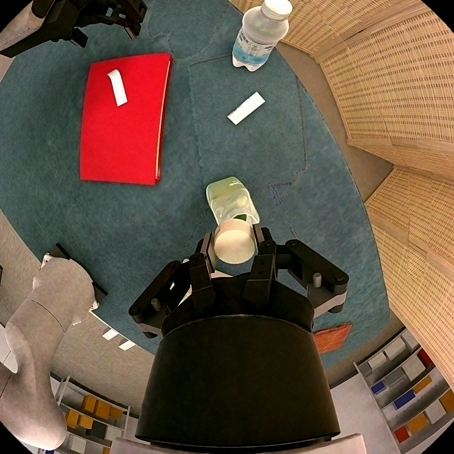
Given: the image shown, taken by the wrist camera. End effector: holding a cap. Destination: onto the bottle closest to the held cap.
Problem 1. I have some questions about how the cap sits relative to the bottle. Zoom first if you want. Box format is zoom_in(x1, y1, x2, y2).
zoom_in(190, 170, 290, 270)
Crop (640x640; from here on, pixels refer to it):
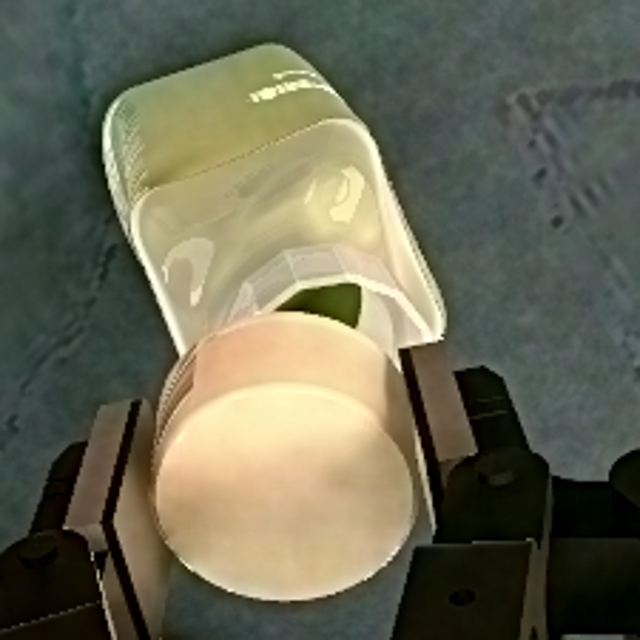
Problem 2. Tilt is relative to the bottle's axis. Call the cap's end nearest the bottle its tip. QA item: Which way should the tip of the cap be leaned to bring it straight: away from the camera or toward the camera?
The tip should be leaned 4° away from the camera.
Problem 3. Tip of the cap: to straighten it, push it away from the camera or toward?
Away
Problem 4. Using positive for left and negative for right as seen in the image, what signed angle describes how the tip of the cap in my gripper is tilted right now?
-9°
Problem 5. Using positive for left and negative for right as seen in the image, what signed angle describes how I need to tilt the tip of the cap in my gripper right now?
9°
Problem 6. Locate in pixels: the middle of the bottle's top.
(335, 370)
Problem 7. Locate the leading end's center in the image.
(285, 425)
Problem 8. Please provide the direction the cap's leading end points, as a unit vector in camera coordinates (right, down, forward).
[0.04, -0.49, 0.87]
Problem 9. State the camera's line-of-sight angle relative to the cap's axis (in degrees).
32 degrees
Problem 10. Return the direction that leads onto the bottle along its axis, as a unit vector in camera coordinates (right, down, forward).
[-0.09, -0.39, 0.92]
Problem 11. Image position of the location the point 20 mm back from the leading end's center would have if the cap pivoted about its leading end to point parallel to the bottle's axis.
(302, 487)
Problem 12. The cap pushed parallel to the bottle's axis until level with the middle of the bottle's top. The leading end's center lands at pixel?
(275, 388)
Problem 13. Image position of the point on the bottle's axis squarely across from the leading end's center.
(349, 405)
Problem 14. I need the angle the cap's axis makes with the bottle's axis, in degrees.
10 degrees
